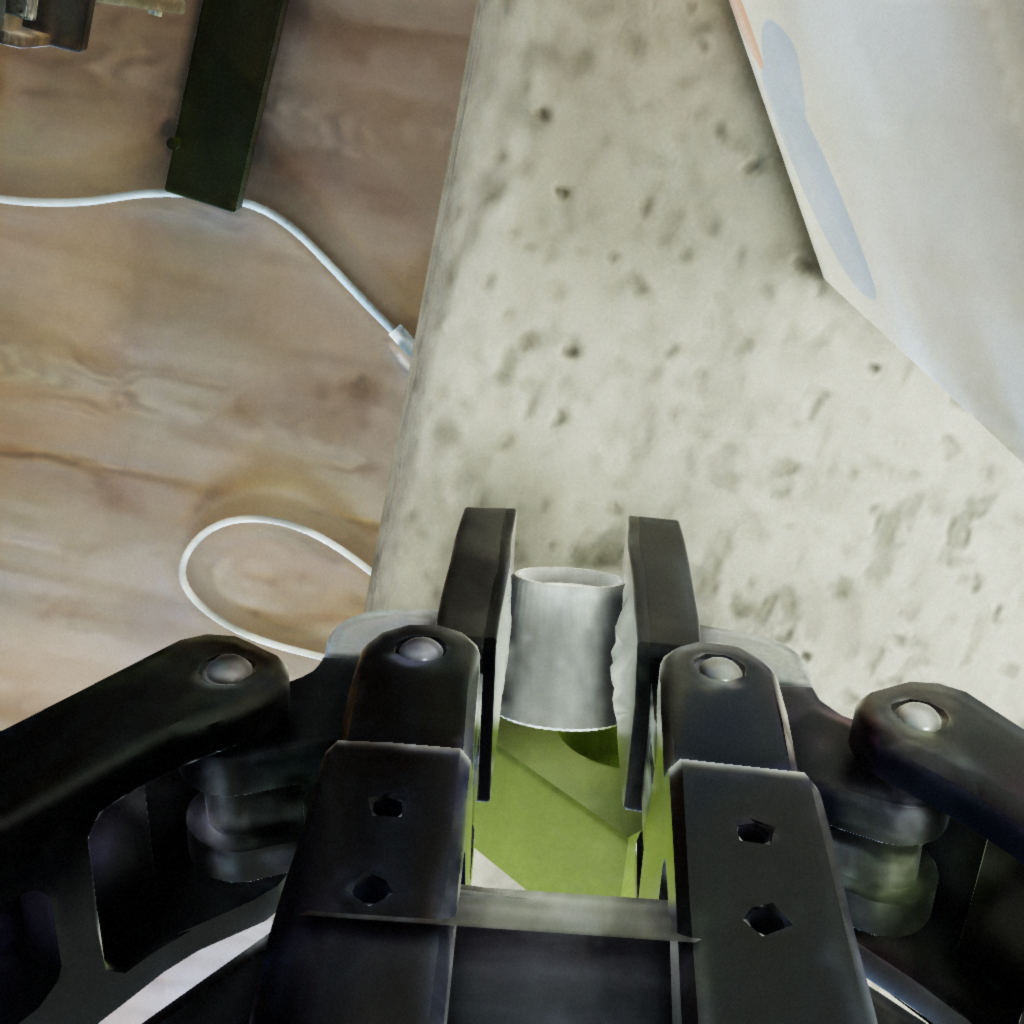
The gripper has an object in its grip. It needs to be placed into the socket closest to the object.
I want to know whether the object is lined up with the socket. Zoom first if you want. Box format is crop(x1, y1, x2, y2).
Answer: crop(350, 480, 850, 980)
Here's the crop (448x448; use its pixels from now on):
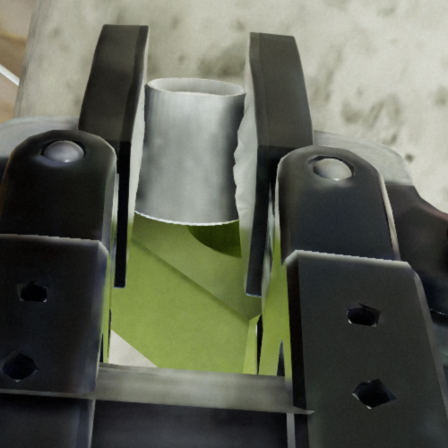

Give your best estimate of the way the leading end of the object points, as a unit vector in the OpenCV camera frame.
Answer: [-0.06, 0.99, 0.12]

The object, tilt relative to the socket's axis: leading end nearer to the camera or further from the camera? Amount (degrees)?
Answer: Nearer, 15°

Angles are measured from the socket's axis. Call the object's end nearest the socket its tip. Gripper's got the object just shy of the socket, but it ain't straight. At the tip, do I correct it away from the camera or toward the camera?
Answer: Away

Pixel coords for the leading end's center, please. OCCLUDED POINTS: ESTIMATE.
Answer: (187, 208)

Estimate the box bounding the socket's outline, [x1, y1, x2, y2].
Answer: [184, 190, 313, 260]

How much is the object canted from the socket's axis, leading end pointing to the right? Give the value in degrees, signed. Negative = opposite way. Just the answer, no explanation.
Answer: 3

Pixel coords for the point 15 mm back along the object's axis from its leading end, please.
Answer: (194, 106)

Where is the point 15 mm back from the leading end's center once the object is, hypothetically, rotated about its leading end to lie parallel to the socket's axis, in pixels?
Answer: (197, 115)

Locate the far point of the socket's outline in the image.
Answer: (251, 191)

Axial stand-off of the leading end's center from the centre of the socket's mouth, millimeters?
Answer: 7.9 mm

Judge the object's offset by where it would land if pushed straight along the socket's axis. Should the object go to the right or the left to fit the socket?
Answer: It should go to the right.

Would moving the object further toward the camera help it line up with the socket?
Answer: No

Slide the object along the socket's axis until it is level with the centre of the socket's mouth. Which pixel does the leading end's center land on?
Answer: (183, 253)

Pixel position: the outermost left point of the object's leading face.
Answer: (125, 202)

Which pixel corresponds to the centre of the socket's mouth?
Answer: (249, 223)

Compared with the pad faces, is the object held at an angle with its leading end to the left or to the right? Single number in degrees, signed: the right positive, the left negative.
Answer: 0

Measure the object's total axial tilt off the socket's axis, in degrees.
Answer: 15°
